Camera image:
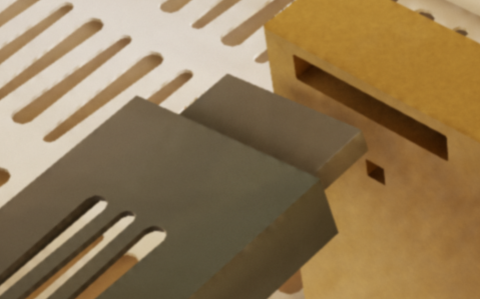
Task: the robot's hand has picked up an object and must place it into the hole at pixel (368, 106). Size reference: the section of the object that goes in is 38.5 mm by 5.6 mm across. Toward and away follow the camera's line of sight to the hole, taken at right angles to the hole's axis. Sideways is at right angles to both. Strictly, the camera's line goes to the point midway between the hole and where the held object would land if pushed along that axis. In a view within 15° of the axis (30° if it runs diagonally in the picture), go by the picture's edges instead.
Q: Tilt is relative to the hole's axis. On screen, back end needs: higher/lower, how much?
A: Higher, 2°

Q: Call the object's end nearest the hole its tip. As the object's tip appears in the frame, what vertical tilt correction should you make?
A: Tip tilted down

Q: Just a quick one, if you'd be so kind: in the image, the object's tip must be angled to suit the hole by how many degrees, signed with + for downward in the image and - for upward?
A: +2°

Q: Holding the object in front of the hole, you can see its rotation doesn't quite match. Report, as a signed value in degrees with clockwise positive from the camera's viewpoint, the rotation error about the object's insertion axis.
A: -9 degrees

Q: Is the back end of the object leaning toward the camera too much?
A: No

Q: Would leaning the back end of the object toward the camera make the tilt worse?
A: No

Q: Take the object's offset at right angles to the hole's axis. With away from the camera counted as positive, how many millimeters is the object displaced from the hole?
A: 8.5 mm

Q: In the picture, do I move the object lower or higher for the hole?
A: Move it lower in the picture.

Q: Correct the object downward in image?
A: Yes

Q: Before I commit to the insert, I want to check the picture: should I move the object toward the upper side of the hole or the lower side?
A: Move it toward the lower side in the picture.
